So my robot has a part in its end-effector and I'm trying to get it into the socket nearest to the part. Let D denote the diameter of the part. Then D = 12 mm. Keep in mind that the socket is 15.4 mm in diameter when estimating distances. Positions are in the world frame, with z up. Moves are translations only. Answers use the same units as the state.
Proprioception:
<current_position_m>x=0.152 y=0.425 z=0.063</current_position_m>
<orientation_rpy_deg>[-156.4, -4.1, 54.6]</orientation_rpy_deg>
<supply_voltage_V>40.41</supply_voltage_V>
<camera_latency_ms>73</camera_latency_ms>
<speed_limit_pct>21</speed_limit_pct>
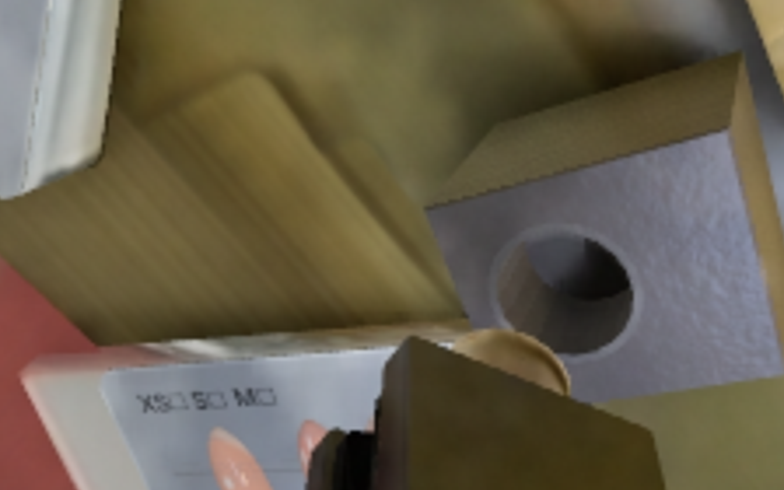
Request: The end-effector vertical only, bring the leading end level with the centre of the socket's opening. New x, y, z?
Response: x=0.152 y=0.425 z=0.041
